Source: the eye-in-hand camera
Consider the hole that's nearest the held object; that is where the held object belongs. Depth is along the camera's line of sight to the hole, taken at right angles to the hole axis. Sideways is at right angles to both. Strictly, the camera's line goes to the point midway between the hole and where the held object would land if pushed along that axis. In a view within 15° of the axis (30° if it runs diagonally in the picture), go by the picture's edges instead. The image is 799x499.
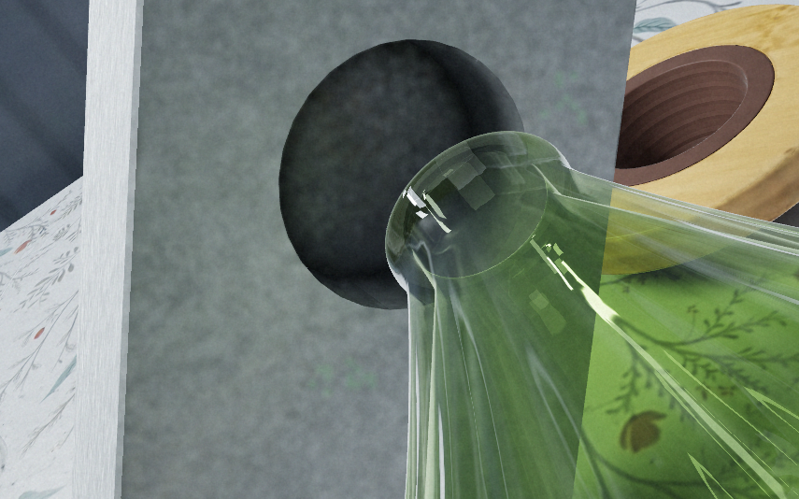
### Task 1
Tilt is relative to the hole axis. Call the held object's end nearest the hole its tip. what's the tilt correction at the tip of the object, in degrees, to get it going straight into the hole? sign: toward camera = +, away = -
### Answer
-11°

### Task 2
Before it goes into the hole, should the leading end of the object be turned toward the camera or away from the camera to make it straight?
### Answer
away

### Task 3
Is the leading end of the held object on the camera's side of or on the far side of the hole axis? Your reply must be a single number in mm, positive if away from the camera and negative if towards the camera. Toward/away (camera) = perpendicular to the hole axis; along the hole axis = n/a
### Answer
9.6

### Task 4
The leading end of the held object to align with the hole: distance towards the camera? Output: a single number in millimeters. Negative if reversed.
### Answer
9.6

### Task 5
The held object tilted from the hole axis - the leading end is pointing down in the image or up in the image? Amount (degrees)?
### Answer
up, 21°

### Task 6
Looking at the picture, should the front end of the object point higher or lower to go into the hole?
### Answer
lower

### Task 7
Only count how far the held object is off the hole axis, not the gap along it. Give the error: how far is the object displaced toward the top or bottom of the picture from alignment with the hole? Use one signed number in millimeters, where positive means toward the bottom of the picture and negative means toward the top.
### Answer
+1.0 mm

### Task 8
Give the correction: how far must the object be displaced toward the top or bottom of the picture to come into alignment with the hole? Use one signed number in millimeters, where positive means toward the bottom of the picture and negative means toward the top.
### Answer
-1.0 mm
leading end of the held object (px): (477, 214)
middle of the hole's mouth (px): (411, 177)
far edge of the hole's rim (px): (515, 223)
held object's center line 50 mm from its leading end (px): (670, 470)
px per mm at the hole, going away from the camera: 6.0
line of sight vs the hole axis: 27°
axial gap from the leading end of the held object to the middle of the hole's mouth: 5.6 mm
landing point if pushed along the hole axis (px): (459, 206)
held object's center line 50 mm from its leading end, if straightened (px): (705, 316)
